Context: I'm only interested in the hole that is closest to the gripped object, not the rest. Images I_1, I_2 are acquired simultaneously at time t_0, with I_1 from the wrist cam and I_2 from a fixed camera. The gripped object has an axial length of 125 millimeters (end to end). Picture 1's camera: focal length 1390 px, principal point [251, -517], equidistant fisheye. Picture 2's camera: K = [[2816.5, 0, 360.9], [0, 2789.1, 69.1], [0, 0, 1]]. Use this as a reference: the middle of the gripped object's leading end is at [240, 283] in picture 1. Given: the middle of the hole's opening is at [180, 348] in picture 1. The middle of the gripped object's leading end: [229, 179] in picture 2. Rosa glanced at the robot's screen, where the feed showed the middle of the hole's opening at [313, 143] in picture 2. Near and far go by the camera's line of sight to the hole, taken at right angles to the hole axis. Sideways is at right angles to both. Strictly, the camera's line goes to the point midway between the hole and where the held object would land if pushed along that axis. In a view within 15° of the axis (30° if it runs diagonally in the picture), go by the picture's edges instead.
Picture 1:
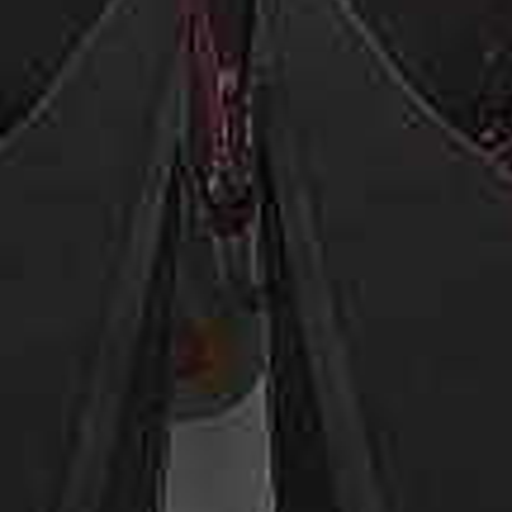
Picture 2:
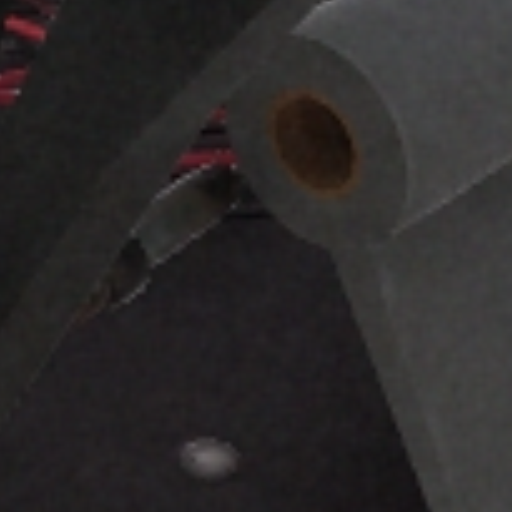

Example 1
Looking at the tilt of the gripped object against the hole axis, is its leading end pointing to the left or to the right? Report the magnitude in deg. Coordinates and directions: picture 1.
right, 0.2°
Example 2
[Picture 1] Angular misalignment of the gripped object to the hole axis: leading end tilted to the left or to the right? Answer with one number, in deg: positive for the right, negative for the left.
0.2
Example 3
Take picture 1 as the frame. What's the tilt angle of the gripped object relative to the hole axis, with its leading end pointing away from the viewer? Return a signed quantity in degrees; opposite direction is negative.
-5.2
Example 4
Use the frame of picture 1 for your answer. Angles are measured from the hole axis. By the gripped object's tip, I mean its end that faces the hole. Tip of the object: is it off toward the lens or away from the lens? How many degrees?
Toward the lens, 5.2°
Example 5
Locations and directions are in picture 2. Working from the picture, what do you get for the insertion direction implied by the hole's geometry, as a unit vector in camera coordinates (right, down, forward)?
[0.63, -0.36, 0.69]
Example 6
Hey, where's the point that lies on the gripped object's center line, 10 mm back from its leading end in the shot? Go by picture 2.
[135, 244]
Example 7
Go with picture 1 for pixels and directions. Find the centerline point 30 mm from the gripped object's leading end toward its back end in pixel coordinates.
[215, 81]
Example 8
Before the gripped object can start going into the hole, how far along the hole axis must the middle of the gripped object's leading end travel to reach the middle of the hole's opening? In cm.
0.0 cm
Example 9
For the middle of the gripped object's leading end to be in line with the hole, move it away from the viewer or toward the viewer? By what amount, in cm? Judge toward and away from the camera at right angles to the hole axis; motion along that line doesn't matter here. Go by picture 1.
toward, 0.7 cm
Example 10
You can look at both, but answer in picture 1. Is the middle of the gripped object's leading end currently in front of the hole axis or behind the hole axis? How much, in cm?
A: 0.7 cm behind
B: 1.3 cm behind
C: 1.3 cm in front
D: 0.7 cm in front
A
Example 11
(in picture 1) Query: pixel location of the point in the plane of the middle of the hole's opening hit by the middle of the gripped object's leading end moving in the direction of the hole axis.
[240, 285]
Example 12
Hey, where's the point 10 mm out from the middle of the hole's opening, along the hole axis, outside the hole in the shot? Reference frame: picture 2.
[219, 199]
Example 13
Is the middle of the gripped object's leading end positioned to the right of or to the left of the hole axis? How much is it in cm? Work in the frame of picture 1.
right, 0.7 cm
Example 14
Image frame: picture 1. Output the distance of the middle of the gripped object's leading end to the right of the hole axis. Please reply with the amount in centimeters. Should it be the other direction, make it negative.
0.7
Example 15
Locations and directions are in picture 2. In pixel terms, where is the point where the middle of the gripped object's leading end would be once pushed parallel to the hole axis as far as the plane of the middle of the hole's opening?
[233, 176]
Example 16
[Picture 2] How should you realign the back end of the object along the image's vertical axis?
Tilt it up
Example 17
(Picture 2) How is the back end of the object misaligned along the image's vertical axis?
Tilted down
